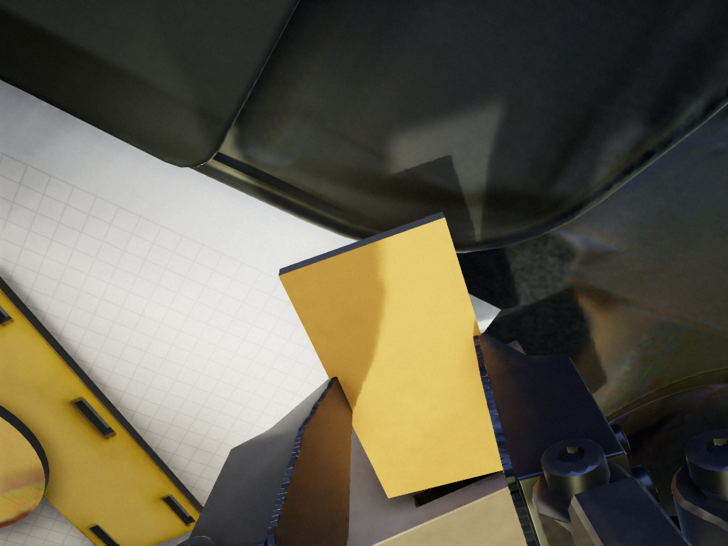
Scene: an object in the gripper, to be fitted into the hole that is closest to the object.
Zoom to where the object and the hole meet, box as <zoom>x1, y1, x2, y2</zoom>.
<zoom>190, 116, 620, 546</zoom>
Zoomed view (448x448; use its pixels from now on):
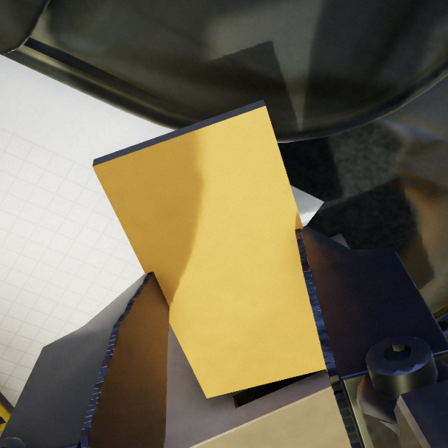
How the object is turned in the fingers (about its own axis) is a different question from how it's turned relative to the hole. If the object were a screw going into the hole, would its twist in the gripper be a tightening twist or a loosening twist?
It would be a loosening twist of 2 degrees.
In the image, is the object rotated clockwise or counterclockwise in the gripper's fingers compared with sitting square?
counterclockwise
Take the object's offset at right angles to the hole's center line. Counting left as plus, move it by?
-5 mm
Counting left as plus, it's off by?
5 mm
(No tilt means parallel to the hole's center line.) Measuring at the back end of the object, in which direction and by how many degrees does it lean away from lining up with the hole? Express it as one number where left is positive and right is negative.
-7°
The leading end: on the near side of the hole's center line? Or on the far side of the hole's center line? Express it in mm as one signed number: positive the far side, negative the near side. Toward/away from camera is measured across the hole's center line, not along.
-1
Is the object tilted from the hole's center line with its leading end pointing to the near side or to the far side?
near side
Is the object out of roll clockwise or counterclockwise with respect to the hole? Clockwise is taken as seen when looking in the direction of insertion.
clockwise
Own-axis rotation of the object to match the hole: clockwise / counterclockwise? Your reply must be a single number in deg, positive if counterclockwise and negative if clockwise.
+4
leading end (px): (275, 378)
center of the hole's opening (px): (298, 373)
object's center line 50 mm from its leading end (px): (200, 186)
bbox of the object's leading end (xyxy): [208, 354, 345, 403]
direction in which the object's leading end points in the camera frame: [0.33, 0.84, 0.43]
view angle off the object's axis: 46°
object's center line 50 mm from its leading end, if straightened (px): (173, 208)
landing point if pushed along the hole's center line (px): (281, 389)
